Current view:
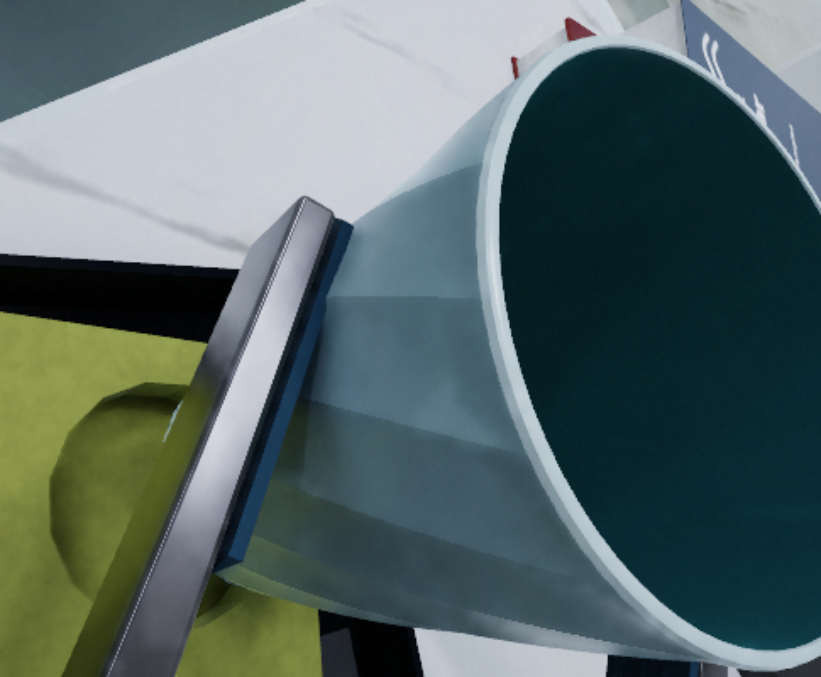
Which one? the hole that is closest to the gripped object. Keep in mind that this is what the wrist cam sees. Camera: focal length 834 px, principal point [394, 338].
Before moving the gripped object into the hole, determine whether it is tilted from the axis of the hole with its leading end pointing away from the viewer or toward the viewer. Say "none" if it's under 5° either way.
away

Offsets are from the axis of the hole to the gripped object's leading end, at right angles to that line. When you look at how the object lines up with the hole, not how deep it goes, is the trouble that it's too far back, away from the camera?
Yes

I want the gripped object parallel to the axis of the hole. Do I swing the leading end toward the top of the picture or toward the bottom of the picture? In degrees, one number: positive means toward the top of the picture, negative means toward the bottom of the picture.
-0.5

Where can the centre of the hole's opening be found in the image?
[174, 501]

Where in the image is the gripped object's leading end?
[275, 470]

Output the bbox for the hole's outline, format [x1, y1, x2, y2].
[49, 383, 278, 633]

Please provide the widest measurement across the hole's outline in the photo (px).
251

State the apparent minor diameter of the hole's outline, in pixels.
226

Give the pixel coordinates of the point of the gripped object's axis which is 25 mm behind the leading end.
[327, 453]

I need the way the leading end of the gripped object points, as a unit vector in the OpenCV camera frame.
[-0.58, 0.27, 0.77]

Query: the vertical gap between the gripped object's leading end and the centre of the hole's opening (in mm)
27.7

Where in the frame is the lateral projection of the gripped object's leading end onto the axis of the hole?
[229, 482]

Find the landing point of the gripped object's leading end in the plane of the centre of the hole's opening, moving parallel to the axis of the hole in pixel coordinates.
[218, 489]
